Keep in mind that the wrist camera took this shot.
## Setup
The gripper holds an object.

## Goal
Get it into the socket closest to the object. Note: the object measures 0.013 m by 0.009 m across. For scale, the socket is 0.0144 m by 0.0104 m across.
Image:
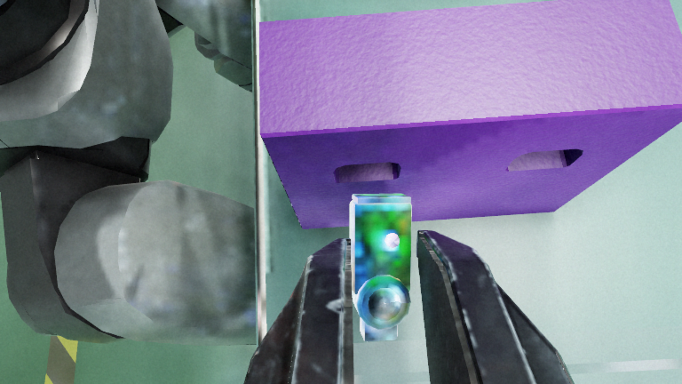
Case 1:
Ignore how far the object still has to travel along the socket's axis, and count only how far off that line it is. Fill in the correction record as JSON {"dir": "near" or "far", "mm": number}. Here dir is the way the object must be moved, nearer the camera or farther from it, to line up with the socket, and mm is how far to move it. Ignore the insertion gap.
{"dir": "near", "mm": 4}
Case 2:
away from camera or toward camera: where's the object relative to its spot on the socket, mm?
away from camera, 4 mm
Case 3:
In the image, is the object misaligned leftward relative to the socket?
No
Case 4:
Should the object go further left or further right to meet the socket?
left
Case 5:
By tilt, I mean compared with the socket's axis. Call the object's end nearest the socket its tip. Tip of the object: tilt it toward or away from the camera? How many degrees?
Away, 24.3°
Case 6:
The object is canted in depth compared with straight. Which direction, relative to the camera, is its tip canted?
Toward the camera
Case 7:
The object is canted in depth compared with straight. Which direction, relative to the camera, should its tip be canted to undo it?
Away from the camera
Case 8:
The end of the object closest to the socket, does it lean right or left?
It leans right.
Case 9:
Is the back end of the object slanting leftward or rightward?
It slants leftward.
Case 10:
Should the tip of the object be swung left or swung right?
It should be swung left.
